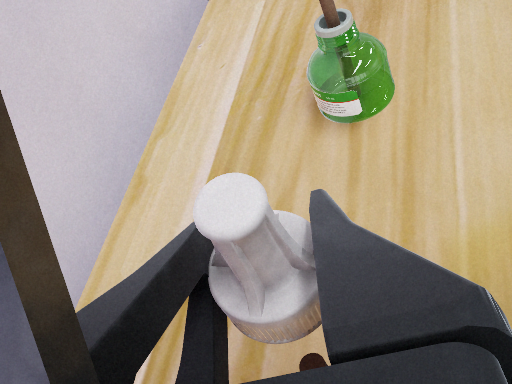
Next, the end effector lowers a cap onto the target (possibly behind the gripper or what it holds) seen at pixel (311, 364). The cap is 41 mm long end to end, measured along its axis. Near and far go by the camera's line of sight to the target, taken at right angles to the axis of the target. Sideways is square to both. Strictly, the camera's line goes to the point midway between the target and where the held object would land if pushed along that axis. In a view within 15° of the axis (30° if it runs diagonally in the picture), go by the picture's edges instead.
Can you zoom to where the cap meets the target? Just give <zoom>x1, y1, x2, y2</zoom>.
<zoom>140, 144, 380, 384</zoom>
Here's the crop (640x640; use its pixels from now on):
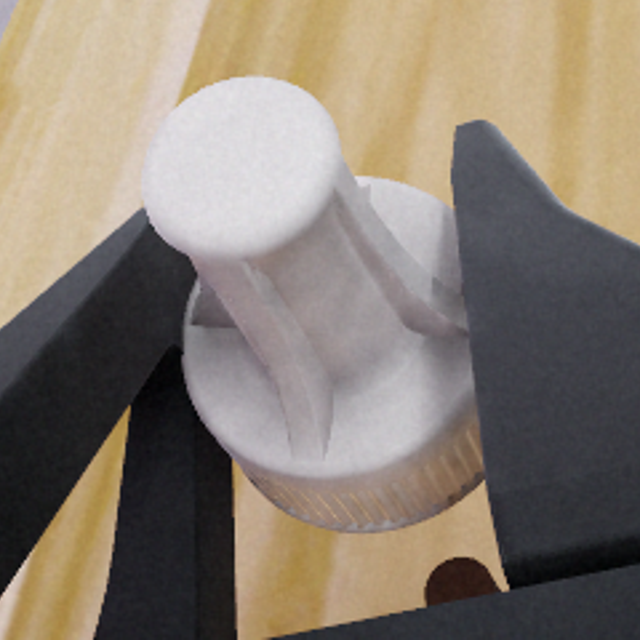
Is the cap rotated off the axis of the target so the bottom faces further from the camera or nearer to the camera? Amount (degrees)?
Further, 11 degrees
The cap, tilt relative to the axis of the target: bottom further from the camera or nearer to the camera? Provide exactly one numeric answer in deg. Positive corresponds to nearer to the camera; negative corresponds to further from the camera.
-11
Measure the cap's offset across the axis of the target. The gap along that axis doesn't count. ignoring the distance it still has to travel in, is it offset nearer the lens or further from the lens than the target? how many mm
further from the lens, 9.3 mm
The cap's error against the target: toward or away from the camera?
Away
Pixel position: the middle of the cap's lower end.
(373, 379)
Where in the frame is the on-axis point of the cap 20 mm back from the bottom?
(313, 284)
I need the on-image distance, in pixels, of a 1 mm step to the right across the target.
10.1
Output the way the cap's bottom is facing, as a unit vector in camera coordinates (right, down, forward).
[0.28, 0.53, 0.80]
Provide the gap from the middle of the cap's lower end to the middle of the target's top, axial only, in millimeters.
23.5 mm
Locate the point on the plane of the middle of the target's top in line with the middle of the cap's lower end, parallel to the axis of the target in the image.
(446, 498)
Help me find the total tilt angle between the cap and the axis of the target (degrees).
11 degrees
